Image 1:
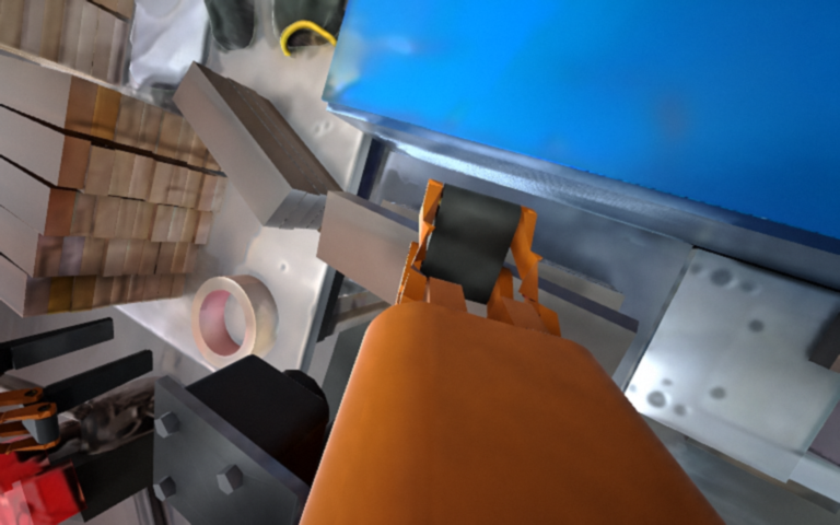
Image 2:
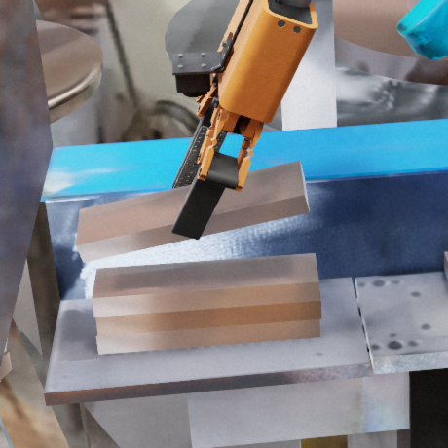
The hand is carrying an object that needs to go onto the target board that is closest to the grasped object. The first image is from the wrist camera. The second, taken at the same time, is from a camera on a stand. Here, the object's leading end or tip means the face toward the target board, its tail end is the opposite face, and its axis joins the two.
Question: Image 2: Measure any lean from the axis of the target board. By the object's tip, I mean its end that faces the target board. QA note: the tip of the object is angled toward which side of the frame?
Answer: Right
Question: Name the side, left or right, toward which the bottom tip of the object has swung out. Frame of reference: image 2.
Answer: right
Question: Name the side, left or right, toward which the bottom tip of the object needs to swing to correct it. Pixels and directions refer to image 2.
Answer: left
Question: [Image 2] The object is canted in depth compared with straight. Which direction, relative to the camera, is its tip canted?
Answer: Away from the camera
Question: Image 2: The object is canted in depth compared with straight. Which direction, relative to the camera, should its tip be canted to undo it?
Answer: Toward the camera
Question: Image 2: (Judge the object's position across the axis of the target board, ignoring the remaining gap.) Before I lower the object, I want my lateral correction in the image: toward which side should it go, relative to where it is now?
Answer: The right.
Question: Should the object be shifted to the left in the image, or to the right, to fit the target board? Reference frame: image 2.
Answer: It should be shifted to the right.
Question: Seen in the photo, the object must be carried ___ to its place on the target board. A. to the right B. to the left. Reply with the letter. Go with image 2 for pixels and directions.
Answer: A
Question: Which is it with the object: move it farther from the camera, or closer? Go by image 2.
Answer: Move it farther from the camera, 2 mm.
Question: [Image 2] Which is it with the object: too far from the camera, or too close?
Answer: Too close to the camera, 2 mm.
